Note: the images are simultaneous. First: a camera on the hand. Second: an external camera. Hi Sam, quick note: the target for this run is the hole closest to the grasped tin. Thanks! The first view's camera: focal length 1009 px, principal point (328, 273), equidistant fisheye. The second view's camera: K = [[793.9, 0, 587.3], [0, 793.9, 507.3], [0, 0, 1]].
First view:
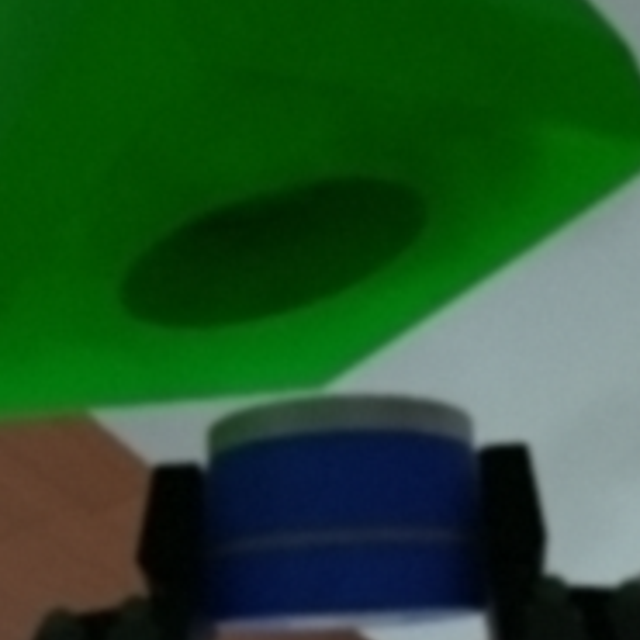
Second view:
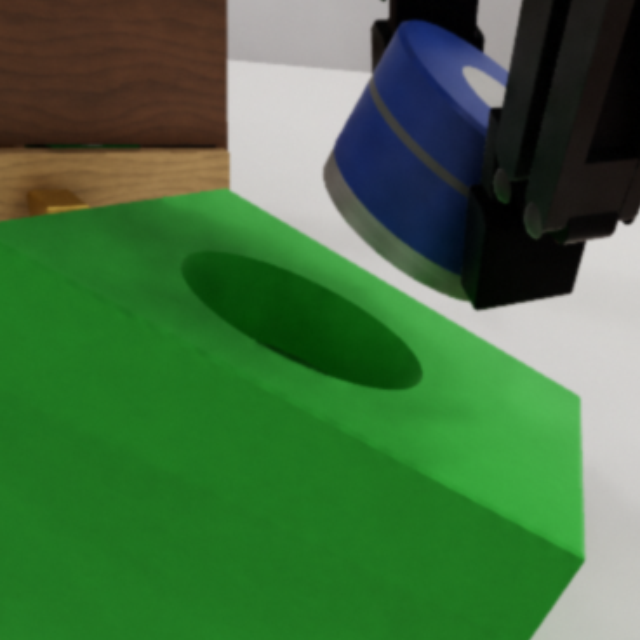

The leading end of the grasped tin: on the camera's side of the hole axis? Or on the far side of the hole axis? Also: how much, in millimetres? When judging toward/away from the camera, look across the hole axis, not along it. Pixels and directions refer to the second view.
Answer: far side, 8.1 mm

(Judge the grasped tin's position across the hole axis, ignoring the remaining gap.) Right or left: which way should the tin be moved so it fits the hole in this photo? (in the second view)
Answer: left

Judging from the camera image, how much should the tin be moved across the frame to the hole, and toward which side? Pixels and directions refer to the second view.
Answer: 9.9 mm toward the left

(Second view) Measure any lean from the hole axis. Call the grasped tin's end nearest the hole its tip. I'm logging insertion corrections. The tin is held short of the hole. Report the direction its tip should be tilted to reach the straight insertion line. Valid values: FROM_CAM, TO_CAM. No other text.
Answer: TO_CAM

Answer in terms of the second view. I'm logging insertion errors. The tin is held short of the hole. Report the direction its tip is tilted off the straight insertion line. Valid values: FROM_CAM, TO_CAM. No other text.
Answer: FROM_CAM

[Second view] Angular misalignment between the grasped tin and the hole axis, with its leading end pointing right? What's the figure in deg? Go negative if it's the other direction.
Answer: -6

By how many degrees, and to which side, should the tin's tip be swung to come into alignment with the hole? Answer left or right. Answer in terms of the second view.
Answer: 6 degrees, right

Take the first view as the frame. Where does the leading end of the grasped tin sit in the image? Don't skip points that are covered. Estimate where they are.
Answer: (339, 431)

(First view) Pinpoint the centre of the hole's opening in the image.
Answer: (275, 261)

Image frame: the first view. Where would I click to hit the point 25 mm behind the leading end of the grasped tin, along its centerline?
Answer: (348, 607)

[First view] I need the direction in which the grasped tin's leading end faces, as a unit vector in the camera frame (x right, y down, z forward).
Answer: [-0.04, -0.92, 0.39]

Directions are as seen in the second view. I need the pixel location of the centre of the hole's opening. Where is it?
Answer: (311, 319)

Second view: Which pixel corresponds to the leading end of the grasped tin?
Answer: (420, 228)

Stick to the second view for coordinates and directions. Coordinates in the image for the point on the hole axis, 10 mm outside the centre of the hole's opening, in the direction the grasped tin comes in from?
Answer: (334, 270)

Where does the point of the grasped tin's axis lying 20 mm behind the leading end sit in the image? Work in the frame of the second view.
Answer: (480, 137)

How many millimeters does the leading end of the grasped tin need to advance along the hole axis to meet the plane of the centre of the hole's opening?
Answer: 22.3 mm

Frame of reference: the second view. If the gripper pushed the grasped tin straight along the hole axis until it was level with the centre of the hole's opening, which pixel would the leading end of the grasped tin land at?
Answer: (368, 333)

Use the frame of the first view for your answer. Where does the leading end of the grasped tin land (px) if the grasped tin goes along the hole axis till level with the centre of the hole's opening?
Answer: (294, 289)
